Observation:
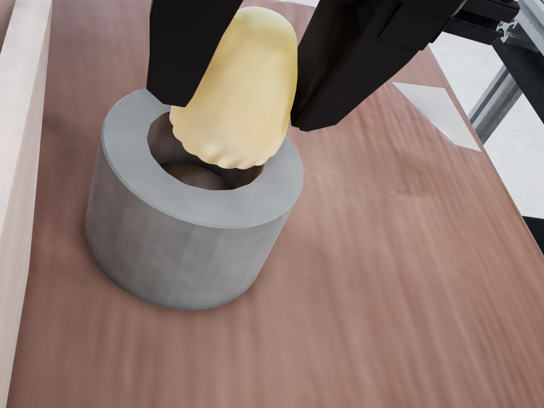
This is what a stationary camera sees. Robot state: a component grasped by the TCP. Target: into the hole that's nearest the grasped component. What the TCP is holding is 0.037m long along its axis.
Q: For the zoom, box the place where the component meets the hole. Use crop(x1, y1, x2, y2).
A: crop(140, 0, 400, 260)
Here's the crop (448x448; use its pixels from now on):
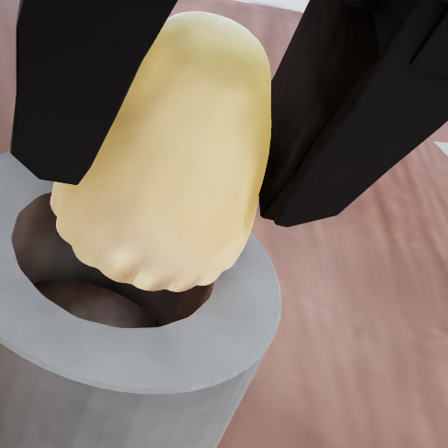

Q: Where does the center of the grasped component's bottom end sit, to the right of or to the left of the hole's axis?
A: right

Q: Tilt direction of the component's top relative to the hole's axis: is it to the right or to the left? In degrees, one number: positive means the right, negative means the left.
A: 2

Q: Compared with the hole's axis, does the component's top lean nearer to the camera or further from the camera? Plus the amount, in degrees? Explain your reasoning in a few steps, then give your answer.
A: If it were straight, the component would be seen about 52° from end-on
It's seen about 48° from end-on
Its top leans 52 - 48 = 4° nearer to the camera, so its lower end points further from the camera
Answer: nearer, 4°

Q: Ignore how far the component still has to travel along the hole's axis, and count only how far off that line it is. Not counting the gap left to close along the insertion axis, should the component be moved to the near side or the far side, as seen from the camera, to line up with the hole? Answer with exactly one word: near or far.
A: near

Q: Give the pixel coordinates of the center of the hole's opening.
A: [116, 255]

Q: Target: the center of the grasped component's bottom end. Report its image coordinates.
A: [145, 224]

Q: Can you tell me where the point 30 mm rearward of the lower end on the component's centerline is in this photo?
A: [207, 76]

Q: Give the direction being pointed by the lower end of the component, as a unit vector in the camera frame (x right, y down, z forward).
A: [-0.35, 0.61, 0.72]

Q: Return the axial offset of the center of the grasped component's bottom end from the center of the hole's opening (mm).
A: 4.1 mm

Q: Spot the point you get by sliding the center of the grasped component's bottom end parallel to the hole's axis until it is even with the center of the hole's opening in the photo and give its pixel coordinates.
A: [138, 243]

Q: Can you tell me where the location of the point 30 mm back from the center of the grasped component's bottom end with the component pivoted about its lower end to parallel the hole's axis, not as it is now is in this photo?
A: [203, 65]

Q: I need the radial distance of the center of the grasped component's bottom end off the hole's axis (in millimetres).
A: 5.5 mm
